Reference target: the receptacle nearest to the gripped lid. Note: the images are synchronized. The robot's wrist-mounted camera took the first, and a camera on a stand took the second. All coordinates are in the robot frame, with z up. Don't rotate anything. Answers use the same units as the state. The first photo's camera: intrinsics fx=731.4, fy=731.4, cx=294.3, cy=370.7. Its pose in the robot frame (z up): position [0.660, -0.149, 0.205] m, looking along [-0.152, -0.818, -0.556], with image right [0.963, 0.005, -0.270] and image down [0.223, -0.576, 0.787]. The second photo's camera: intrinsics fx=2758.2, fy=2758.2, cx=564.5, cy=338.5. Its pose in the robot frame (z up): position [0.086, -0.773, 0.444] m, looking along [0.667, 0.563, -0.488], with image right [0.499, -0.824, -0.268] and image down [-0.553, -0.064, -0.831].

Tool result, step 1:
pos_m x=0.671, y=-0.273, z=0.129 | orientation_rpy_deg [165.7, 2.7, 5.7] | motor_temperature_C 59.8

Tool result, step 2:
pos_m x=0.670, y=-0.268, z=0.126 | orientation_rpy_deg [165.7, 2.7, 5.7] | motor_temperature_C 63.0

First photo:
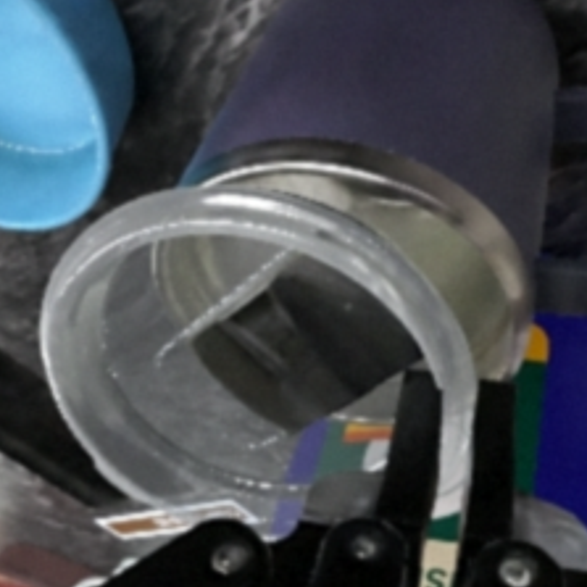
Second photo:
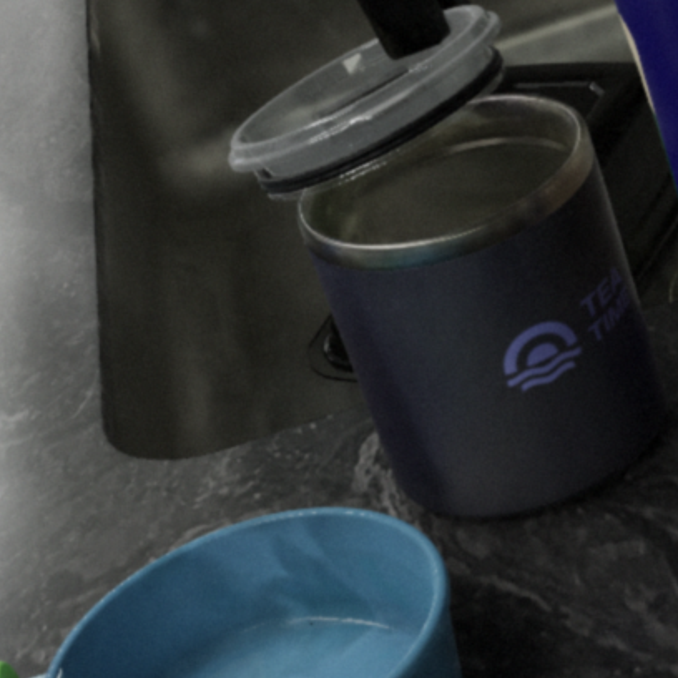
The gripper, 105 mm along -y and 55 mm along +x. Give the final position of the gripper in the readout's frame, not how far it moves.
x=0.725, y=-0.373, z=0.126
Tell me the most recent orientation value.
[165.7, 2.7, 5.7]
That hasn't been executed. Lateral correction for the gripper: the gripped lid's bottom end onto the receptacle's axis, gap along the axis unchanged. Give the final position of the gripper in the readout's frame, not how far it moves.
x=0.680, y=-0.274, z=0.126
